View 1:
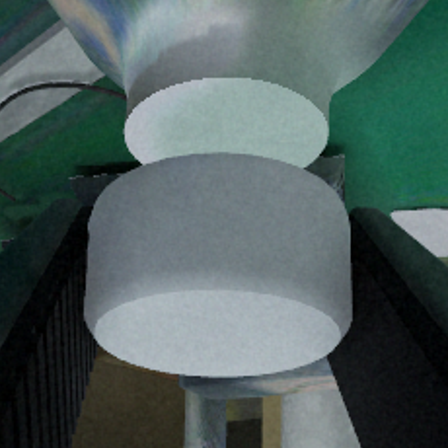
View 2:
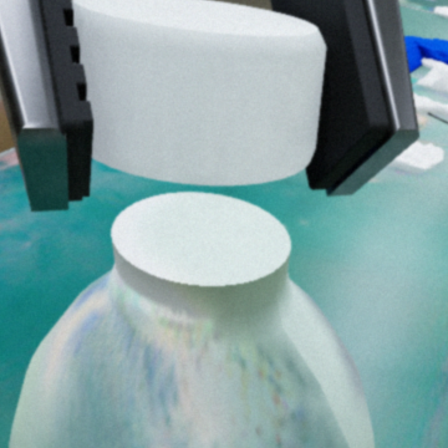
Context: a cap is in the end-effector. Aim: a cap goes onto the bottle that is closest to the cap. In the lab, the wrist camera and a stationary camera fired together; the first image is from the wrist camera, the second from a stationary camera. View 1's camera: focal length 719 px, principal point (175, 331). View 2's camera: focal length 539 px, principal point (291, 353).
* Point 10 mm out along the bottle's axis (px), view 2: (206, 178)

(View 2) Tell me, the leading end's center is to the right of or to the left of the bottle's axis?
Left

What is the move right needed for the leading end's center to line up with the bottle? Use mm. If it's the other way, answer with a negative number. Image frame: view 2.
1.4

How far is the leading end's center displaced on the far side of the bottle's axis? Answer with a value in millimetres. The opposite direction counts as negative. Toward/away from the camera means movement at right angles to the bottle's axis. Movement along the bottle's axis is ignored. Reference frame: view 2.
1.6

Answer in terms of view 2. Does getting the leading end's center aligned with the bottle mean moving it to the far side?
No
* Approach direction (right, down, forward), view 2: [-0.15, 0.73, 0.67]
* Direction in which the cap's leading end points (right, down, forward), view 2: [-0.12, 0.78, 0.61]

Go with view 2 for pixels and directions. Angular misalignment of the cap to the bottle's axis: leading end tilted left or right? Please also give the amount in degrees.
Right, 1 deg
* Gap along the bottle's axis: 14.9 mm
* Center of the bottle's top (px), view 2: (203, 233)
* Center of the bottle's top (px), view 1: (225, 139)
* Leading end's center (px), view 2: (198, 141)
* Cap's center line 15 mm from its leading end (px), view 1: (216, 326)

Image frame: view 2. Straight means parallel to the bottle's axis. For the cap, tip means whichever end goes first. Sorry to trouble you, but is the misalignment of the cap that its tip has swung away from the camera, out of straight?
No

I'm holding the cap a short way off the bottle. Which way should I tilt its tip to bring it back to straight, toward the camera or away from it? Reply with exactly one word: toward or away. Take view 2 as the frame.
away
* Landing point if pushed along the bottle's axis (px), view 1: (220, 132)
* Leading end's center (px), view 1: (217, 226)
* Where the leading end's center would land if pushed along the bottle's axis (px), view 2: (195, 228)
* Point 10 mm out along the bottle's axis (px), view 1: (223, 200)
